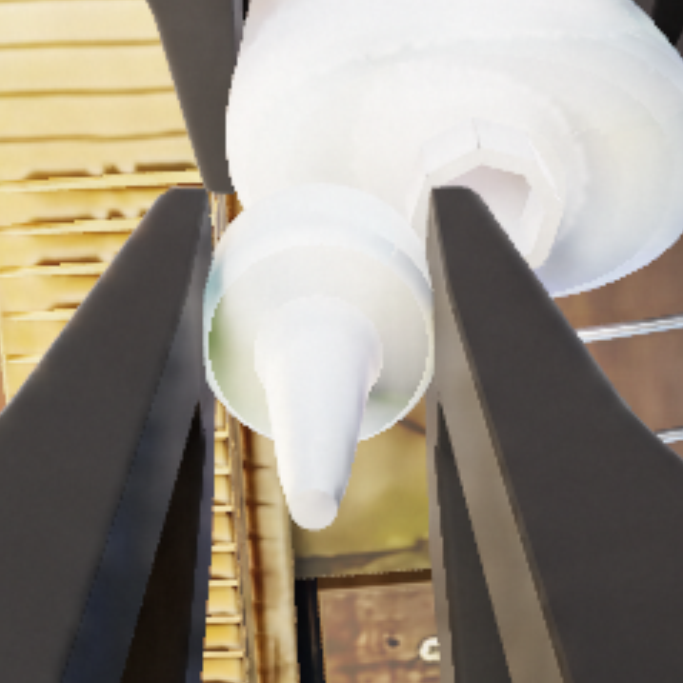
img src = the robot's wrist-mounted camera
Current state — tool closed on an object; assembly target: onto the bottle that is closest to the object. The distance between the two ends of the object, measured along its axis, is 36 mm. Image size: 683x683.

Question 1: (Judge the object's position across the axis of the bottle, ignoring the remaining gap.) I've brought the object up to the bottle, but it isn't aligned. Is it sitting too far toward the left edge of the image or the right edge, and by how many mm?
The left edge, 13.3 mm

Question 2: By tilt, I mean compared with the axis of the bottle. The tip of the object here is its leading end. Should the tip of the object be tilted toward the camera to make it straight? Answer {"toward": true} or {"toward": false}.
{"toward": true}

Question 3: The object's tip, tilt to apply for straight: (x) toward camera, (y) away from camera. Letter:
x

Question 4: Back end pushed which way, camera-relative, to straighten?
Away from the camera.
